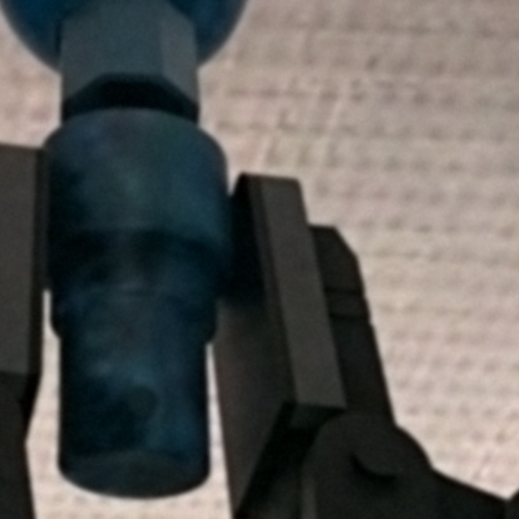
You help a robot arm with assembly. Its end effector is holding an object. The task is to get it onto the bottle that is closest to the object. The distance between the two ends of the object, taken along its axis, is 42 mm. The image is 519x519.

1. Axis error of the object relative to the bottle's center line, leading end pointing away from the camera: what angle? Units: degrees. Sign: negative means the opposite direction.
-12
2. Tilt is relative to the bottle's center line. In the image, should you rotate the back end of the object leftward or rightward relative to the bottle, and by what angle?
Rightward, 3°
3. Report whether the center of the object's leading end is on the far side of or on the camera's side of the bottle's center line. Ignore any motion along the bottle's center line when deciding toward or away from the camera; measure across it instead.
Far side
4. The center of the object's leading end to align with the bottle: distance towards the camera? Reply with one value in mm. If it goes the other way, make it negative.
+2.3
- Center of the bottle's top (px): [128, 128]
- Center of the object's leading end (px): [132, 160]
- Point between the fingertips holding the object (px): [132, 249]
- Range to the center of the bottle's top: 18.2 cm
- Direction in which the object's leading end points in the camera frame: [0.06, -0.83, 0.56]
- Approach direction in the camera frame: [0.02, -0.69, 0.73]
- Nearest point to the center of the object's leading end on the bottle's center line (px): [129, 147]
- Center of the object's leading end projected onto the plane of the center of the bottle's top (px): [131, 141]
